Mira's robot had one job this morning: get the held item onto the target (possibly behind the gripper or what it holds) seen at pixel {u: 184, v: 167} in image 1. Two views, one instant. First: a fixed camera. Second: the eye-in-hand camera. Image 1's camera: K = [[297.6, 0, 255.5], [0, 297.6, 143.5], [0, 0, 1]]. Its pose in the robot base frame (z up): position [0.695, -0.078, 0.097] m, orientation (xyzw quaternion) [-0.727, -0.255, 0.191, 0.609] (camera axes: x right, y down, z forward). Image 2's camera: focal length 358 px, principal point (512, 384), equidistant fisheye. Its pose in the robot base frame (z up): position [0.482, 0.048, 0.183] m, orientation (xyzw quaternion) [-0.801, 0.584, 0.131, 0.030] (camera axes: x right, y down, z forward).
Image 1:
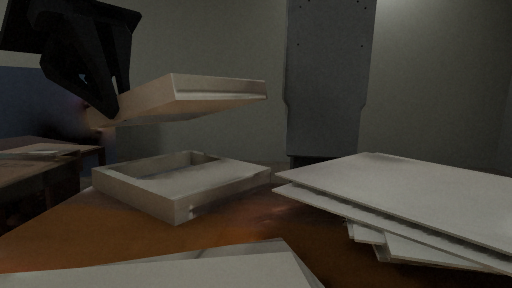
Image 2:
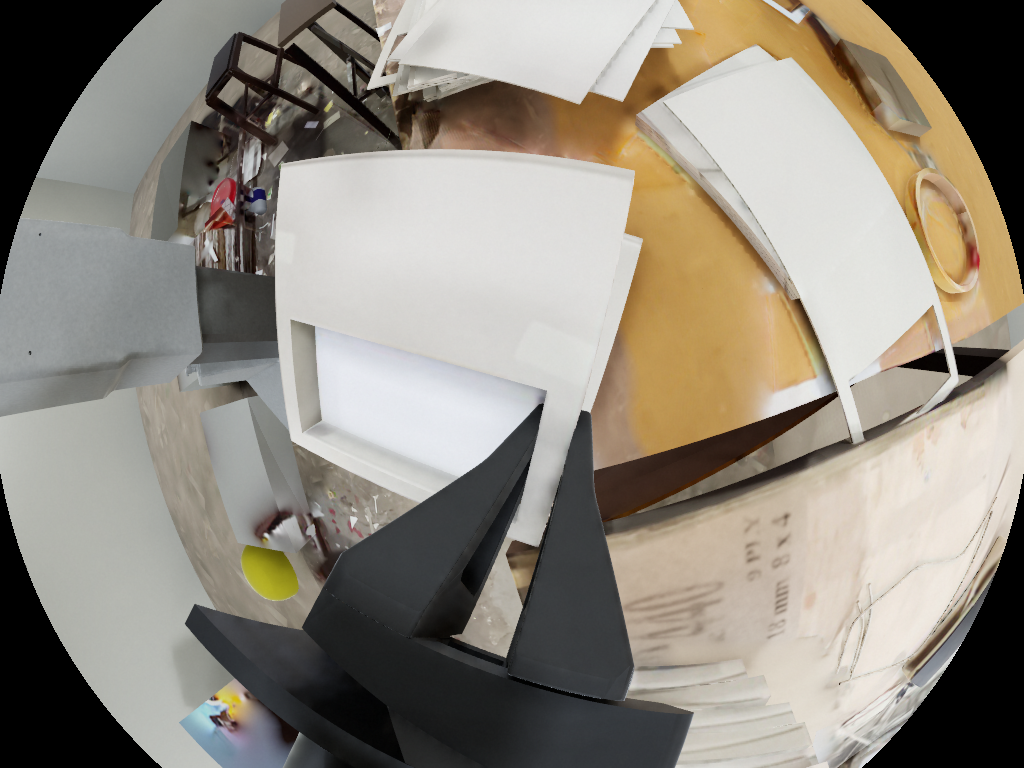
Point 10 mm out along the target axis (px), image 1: (184, 157)

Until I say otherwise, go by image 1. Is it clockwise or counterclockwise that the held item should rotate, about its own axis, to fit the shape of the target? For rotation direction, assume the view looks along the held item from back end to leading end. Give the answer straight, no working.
Clockwise

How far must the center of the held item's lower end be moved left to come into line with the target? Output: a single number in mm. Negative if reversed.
0

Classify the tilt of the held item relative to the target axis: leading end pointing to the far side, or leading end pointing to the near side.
Near side
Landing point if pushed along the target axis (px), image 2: (472, 336)
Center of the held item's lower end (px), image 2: (421, 333)
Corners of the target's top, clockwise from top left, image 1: (90, 168), (190, 149), (271, 167), (174, 201)

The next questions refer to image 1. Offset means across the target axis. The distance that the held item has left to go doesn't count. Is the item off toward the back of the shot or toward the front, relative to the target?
Toward the back

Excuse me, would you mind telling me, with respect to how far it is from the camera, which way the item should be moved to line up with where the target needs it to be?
Nearer the camera
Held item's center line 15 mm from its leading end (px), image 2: (397, 344)
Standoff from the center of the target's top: 52 mm
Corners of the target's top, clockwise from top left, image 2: (420, 192), (644, 238), (565, 482), (364, 401)
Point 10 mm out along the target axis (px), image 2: (480, 323)
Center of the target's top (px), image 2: (487, 324)
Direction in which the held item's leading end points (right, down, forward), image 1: [0.19, 0.98, 0.03]

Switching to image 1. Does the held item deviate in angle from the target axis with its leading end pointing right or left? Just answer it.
Right

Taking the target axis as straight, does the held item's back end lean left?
Yes
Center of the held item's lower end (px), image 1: (183, 113)
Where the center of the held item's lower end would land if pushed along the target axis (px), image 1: (184, 165)

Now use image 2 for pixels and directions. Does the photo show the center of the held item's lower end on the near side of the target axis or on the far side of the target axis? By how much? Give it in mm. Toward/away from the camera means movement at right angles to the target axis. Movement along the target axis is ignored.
Far side, 7 mm
